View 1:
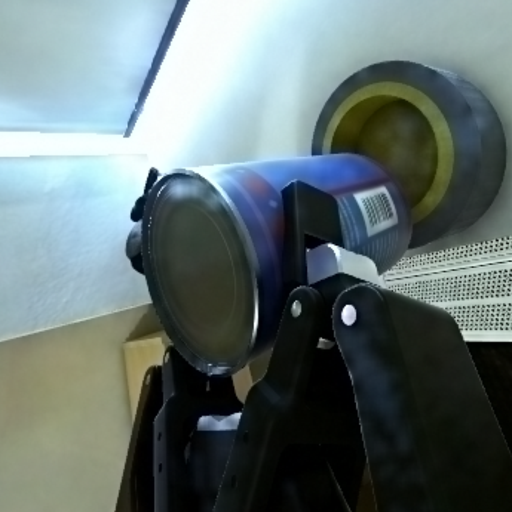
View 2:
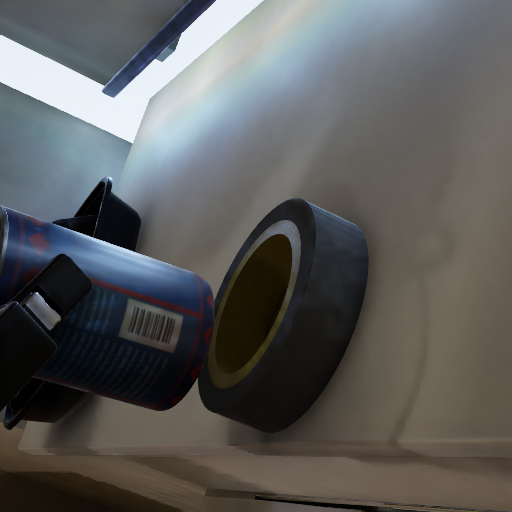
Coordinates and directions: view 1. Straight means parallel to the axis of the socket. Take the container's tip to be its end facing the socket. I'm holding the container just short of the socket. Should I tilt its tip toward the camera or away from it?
Toward the camera.
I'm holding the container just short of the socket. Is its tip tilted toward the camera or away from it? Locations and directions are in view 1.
Away from the camera.
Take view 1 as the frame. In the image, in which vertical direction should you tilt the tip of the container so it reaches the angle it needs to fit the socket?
Down
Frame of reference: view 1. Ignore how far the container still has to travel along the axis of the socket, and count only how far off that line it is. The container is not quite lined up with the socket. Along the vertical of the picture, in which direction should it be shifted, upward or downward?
Upward
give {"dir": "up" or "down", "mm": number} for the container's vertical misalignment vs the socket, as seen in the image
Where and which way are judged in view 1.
{"dir": "down", "mm": 34}
